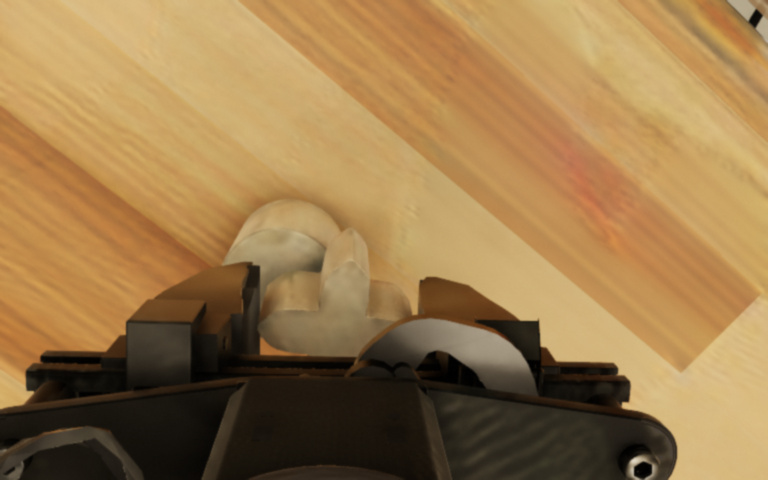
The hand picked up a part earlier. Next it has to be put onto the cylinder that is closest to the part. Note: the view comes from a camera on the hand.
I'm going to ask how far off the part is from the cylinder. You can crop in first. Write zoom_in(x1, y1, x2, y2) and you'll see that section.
zoom_in(130, 30, 550, 450)
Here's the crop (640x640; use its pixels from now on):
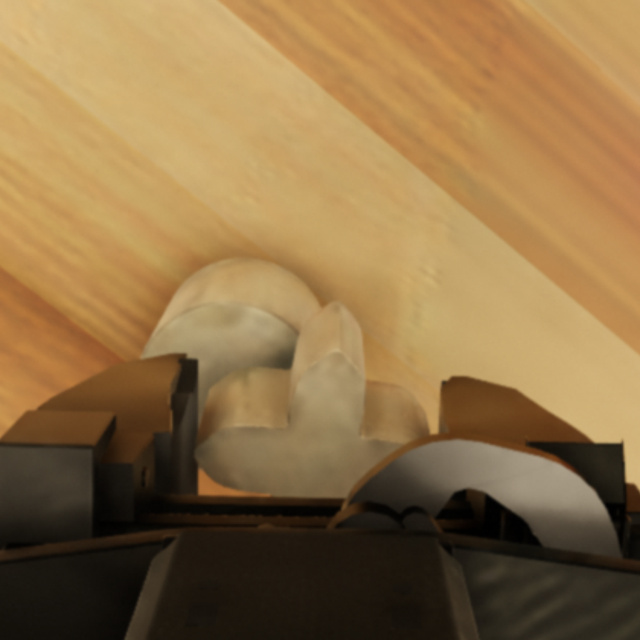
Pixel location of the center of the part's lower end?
(318, 403)
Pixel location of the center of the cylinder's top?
(229, 391)
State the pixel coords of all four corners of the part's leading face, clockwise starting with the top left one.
(204, 390), (338, 295), (431, 417), (299, 506)
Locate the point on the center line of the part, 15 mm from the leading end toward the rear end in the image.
(317, 440)
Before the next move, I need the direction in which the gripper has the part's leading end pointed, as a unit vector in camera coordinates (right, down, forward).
[-0.04, -0.28, 0.96]
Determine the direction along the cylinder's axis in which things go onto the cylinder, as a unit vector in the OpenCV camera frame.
[-0.02, -0.27, 0.96]
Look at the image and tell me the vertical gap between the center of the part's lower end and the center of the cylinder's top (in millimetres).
2.2
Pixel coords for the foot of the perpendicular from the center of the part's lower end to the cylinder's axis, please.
(227, 395)
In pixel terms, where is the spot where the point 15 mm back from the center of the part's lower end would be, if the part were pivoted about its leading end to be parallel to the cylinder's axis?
(315, 439)
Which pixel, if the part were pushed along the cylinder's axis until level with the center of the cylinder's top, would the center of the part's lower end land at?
(319, 399)
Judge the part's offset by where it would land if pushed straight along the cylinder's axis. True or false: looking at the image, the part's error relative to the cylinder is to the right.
True
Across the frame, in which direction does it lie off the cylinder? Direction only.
right
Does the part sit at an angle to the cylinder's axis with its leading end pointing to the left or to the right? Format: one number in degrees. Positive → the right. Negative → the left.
-1.2
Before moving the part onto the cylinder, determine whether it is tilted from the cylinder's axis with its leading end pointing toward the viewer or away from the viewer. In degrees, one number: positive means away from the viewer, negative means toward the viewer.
-0.3
